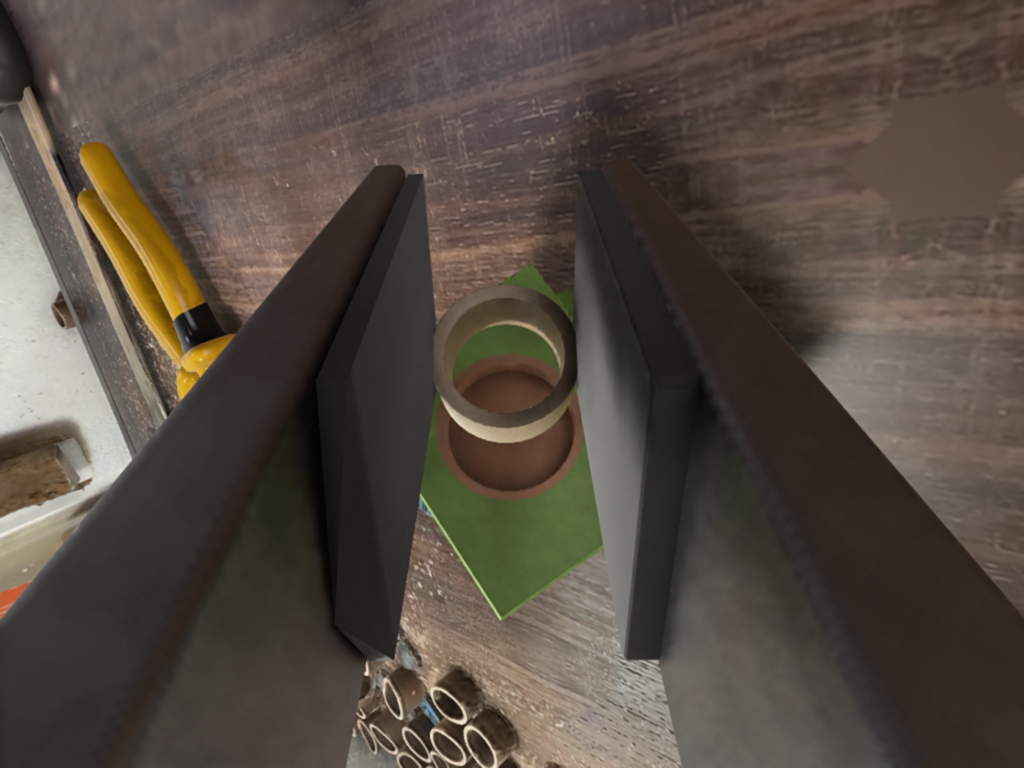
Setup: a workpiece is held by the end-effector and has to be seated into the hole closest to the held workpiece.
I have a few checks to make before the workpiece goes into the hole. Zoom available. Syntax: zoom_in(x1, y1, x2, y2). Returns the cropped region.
zoom_in(340, 230, 640, 530)
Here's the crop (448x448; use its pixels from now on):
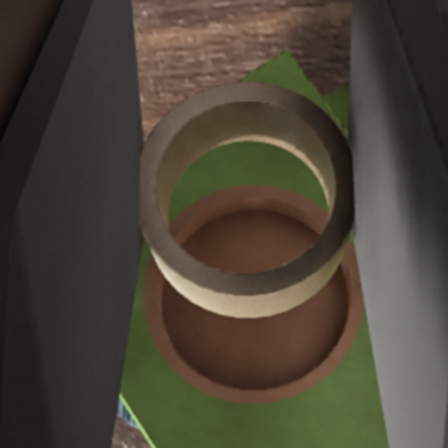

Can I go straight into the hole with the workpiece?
Yes. It's lined up and straight, so slide it straight in.
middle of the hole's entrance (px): (253, 291)
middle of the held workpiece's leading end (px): (248, 217)
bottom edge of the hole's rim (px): (253, 390)
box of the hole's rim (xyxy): [156, 197, 351, 390]
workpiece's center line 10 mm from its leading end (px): (246, 188)
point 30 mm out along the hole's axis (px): (245, 241)
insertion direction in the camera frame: [0.02, 0.23, 0.97]

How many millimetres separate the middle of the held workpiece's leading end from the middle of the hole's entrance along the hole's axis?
Can't tell exactly when looking along the axis: probably 25 to 40 mm. A side view would help.
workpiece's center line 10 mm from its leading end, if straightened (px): (245, 191)
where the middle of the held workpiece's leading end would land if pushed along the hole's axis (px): (256, 279)
